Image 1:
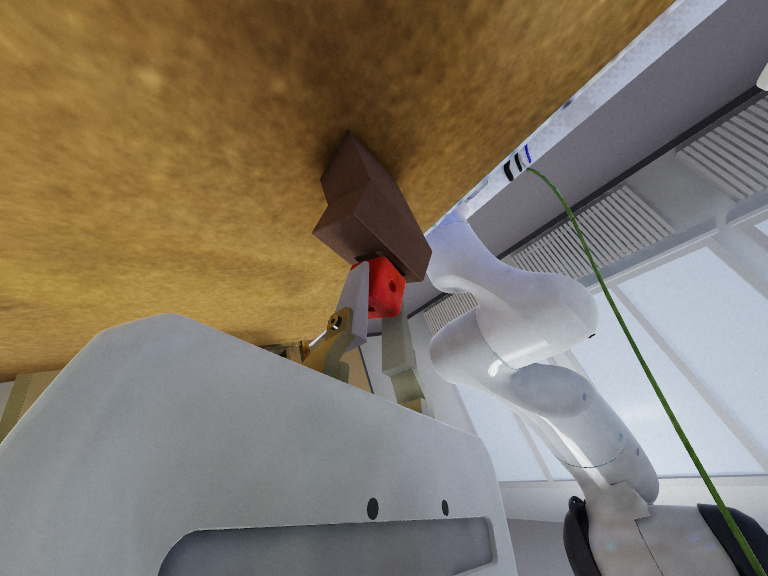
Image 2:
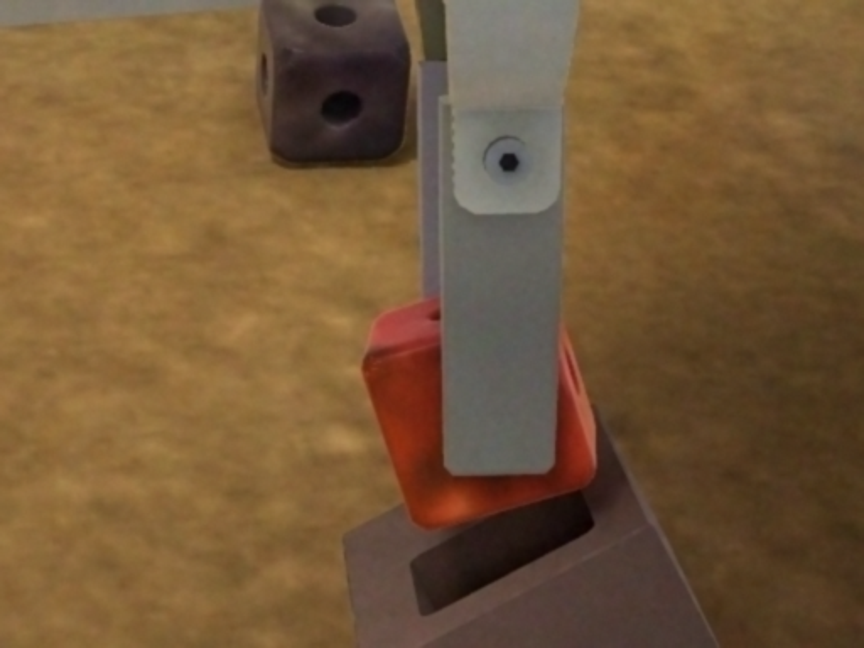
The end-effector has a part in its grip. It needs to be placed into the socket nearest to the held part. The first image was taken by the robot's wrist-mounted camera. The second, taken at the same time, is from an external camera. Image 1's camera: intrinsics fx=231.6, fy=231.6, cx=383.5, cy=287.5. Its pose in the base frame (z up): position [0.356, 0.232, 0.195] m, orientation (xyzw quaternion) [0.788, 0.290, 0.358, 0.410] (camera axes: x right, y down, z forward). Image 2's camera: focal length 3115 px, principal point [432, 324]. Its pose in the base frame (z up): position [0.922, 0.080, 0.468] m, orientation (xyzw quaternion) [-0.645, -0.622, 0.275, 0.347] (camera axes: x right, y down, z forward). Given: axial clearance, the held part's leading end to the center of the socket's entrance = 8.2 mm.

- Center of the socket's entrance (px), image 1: [379, 266]
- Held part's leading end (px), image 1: [379, 272]
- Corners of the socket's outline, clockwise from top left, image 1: [352, 257], [380, 250], [407, 275], [379, 279]
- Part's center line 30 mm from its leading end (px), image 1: [370, 304]
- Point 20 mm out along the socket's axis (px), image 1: [371, 286]
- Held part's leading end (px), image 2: [509, 485]
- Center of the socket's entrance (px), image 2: [499, 544]
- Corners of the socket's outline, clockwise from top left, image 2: [408, 560], [574, 473], [596, 528], [420, 620]
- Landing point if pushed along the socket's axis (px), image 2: [530, 523]
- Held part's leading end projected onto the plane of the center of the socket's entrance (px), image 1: [383, 263]
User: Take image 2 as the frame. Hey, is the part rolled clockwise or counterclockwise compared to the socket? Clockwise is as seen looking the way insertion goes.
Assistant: Clockwise
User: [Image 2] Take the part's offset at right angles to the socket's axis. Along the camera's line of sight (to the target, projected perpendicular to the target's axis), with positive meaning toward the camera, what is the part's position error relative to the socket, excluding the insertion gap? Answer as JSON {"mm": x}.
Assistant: {"mm": -2.2}
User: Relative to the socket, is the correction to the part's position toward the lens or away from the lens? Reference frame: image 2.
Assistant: Toward the lens
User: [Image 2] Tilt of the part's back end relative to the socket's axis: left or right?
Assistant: Right
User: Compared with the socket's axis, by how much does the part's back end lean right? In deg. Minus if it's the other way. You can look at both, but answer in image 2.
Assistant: 10
